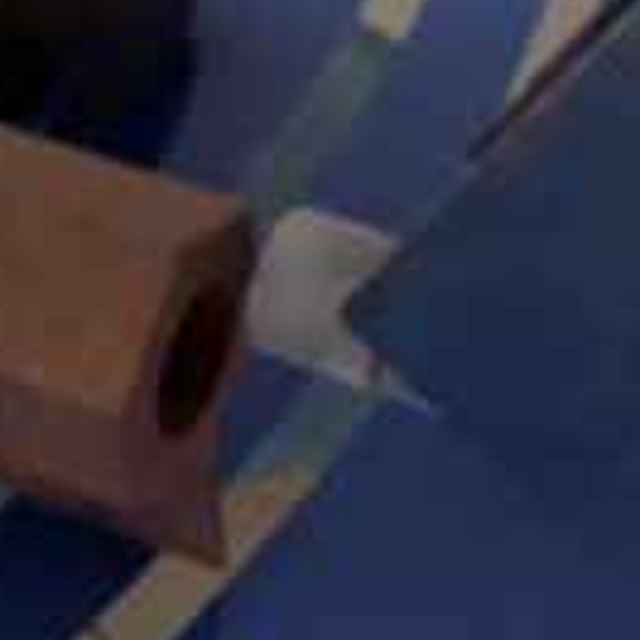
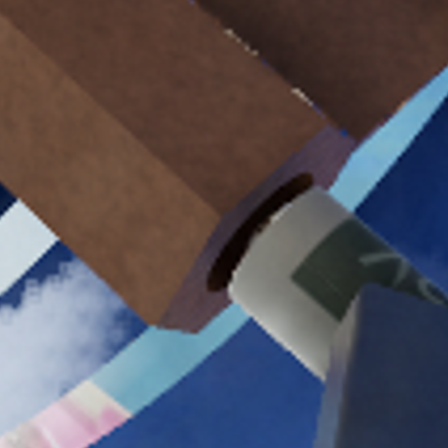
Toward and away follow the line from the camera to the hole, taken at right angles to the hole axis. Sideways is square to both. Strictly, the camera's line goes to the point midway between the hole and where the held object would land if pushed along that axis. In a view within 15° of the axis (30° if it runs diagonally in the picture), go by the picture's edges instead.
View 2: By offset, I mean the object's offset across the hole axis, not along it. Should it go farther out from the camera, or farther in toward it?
Farther out from the camera, 7.4 mm.
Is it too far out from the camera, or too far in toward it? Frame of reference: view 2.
Too far in toward the camera, 7.4 mm.
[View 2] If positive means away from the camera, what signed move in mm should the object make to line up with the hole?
+7.4 mm
